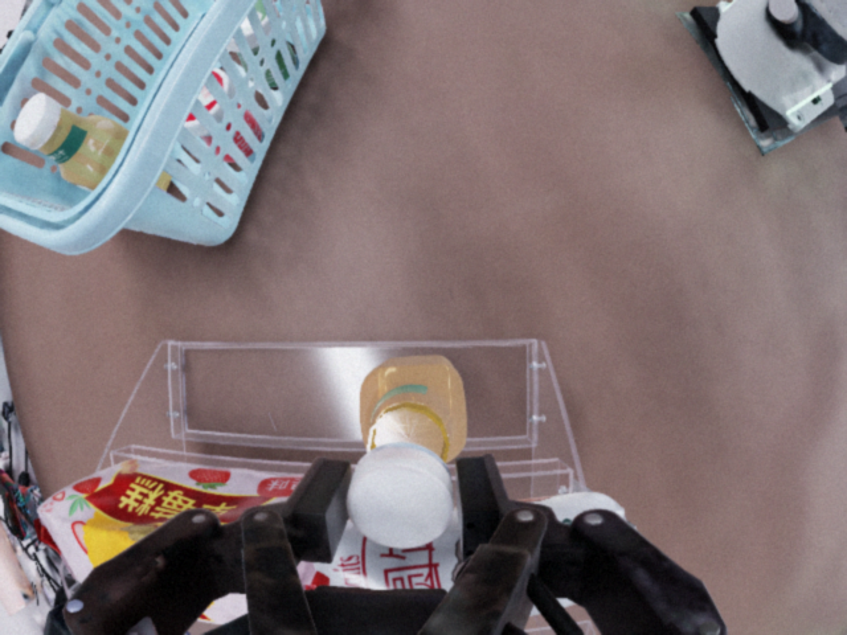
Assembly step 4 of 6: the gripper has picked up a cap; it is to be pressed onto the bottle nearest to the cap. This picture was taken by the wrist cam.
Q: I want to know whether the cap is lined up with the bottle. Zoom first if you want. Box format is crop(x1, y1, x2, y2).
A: crop(290, 360, 510, 580)
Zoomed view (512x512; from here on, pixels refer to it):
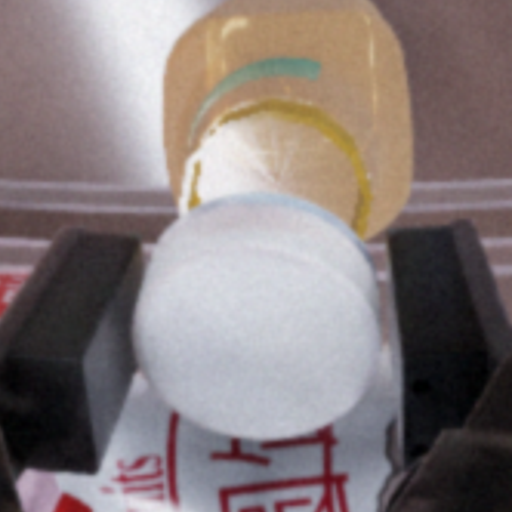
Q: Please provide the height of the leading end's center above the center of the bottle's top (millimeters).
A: 7 mm
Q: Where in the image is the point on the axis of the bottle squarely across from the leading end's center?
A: (273, 215)
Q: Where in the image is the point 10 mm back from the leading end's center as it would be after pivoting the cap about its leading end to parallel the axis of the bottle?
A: (258, 314)
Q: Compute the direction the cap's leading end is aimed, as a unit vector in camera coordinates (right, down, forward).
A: [0.02, -0.16, 0.99]
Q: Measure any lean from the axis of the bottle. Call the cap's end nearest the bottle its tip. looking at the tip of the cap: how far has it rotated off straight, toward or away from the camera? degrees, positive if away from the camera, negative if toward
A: -12°
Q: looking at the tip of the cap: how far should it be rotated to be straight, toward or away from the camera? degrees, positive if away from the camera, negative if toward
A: +12°
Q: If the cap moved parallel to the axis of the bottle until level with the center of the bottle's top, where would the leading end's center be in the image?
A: (264, 278)
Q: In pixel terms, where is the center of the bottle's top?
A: (275, 204)
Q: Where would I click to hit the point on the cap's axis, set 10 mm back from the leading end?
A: (258, 326)
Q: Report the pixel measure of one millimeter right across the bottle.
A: 5.9
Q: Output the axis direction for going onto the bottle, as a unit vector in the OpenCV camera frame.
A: [0.01, 0.05, 1.00]
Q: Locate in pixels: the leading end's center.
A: (261, 293)
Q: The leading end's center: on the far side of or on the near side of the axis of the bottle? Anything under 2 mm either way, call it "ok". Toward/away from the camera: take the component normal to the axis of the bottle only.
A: Far side
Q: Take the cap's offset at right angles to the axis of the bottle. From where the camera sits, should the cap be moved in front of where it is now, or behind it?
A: in front
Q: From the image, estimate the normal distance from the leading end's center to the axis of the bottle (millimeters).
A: 14 mm
